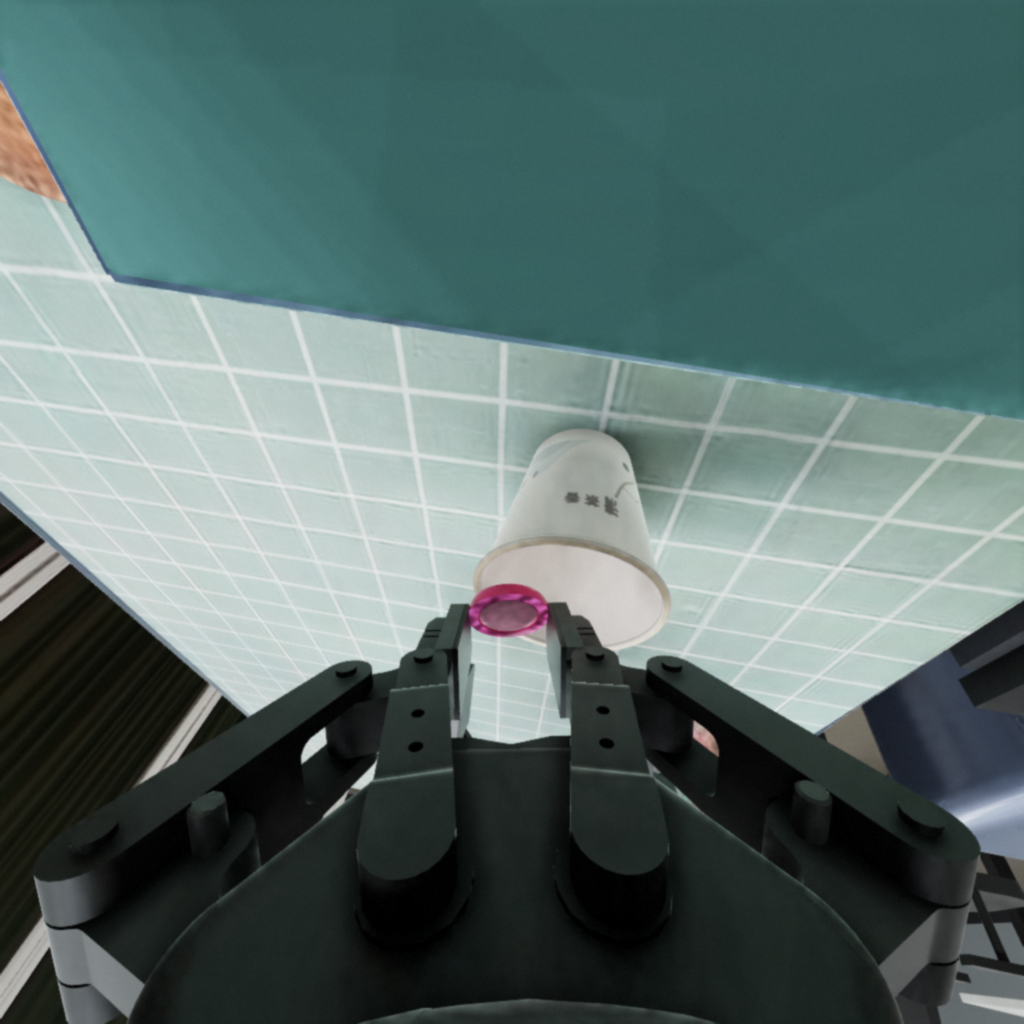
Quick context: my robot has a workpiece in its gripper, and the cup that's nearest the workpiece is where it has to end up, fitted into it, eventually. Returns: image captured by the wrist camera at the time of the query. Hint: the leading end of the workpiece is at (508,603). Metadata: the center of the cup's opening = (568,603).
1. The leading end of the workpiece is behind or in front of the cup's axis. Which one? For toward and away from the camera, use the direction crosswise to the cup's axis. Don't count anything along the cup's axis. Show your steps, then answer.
Leading end at (508,603), cup at (568,603)
Gap along the axis ≈ 5.5 mm
Pushed straight in, it lands at (511,590)
Its miss has a component of 2.8 px toward the viewer
Scale that way ≈ 1.52 px/mm
Offset = 2.8 / 1.52 = 1.8 mm
Answer: In front
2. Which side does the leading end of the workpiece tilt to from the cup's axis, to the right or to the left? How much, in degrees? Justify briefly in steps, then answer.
Leading end at (508,603)
10 mm back along its center line: (508,627)
If it were straight, that would be at (503,626)
The difference has a component of 5.6 px to the right
At about 2.83 px/mm, that's 5.6 / 2.83 = 2.0 mm
Its back end leans asin(2.0 / 10) = 12° that way, so its leading end points to the left
Answer: Left, 12 degrees
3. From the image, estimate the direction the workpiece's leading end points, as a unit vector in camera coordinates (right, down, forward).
[-0.02, -0.70, 0.71]
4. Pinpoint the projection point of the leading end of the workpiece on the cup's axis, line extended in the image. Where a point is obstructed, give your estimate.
(566,616)
